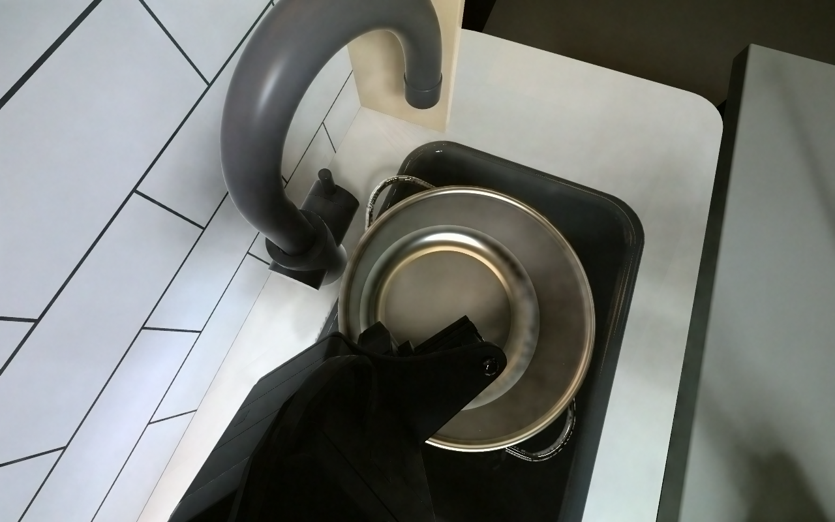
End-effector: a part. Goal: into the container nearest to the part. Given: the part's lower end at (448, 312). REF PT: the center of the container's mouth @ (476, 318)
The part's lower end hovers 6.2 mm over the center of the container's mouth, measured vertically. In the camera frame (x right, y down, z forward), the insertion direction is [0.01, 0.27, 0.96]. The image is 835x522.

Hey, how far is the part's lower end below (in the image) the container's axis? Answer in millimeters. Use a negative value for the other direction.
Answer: -3
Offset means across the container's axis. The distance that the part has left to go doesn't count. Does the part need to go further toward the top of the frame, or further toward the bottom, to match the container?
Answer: Further toward the bottom
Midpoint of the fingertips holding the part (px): (365, 351)
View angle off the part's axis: 12.6°
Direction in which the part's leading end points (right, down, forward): [-0.11, 0.22, 0.97]
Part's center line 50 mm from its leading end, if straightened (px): (457, 301)
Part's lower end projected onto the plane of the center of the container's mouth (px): (448, 313)
